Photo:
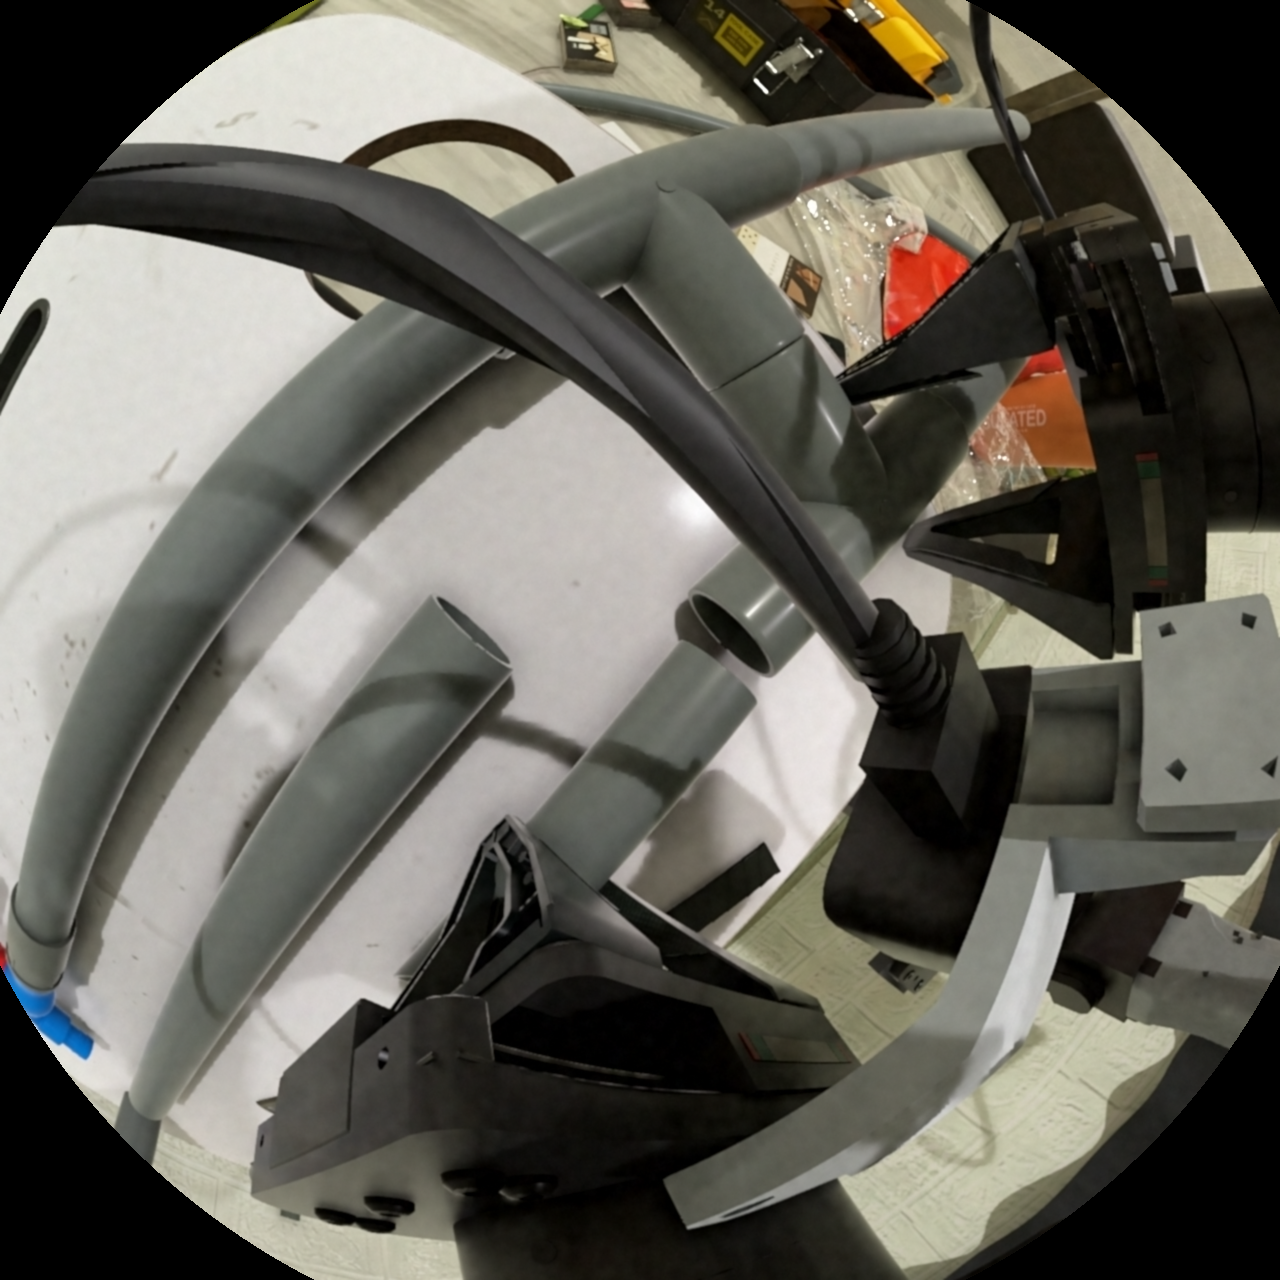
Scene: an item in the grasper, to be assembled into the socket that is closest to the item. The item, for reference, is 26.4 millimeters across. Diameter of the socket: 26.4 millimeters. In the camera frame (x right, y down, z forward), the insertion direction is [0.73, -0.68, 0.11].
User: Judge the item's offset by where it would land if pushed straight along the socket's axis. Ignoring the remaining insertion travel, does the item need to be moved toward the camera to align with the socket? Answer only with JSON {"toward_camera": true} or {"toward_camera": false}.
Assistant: {"toward_camera": true}
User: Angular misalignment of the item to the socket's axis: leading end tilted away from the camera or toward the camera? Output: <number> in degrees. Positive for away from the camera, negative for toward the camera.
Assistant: -1.8
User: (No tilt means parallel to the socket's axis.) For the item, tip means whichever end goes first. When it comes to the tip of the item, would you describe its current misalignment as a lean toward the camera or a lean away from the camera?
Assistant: Toward
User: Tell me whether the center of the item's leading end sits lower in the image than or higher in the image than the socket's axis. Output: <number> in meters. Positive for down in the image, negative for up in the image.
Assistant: 0.0049
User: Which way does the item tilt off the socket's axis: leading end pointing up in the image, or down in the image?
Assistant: Up
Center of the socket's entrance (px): (730, 634)
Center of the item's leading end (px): (718, 672)
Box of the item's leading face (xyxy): [679, 639, 758, 703]
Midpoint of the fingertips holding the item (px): (538, 854)
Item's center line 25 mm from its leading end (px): (657, 746)
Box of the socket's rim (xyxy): [693, 593, 769, 672]
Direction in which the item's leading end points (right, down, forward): [0.64, -0.76, 0.10]
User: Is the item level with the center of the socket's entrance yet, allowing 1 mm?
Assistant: No
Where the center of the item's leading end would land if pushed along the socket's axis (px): (742, 648)
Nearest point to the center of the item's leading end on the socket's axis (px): (706, 657)
